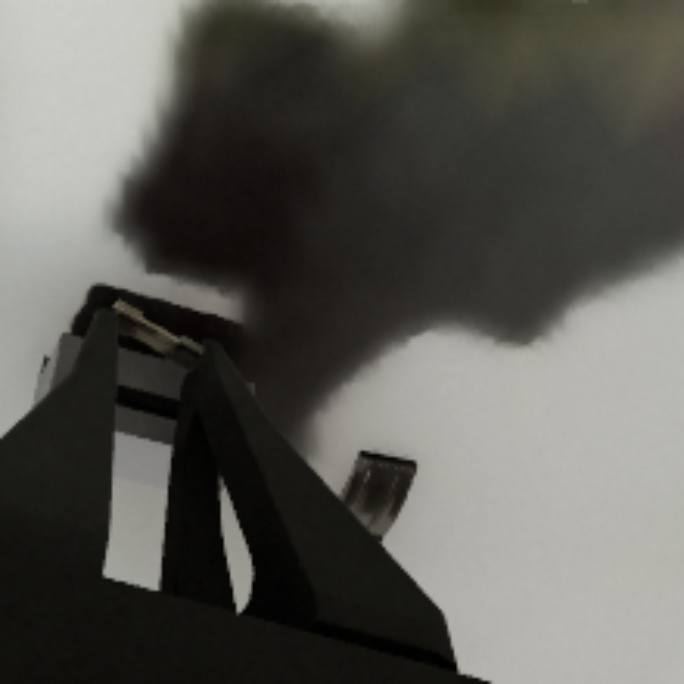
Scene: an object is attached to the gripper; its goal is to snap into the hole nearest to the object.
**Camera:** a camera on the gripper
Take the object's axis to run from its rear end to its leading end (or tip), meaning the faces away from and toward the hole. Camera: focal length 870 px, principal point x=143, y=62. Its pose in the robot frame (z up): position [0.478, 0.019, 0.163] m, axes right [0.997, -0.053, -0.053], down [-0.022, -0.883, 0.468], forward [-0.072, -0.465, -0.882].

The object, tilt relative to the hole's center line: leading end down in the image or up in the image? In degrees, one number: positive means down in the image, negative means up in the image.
-6
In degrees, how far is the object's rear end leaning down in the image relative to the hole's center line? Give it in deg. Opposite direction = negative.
6
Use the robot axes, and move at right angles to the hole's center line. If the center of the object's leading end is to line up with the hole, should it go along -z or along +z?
+z
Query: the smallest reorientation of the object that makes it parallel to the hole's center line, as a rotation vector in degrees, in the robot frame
[-5, 2, 1]
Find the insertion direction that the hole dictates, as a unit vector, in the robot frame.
[-0.33, -0.89, -0.32]
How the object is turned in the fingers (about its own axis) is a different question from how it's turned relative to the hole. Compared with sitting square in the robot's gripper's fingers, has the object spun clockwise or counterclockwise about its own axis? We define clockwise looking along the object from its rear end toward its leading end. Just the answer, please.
clockwise
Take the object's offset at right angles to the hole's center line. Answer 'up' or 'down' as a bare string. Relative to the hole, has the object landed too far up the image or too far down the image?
up
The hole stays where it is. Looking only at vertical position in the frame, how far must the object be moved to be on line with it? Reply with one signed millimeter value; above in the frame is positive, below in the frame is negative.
-3.8 mm
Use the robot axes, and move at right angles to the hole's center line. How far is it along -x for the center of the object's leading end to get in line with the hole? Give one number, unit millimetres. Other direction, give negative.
-4.1
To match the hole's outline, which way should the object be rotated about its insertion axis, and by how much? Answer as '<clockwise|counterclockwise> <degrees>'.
counterclockwise 14
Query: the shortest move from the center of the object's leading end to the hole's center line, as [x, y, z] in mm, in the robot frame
[4.1, -2.6, 2.9]
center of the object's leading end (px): x=147, y=344
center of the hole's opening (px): x=140, y=400
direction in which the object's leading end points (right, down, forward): [-0.27, 0.56, 0.78]
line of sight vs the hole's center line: 25°
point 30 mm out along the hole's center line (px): x=180, y=346
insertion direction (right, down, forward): [-0.27, 0.64, 0.72]
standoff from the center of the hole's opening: 20.8 mm
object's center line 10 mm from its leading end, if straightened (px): x=160, y=324
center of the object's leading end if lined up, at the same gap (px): x=166, y=364
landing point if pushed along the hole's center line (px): x=122, y=381
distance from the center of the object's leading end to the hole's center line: 5.6 mm
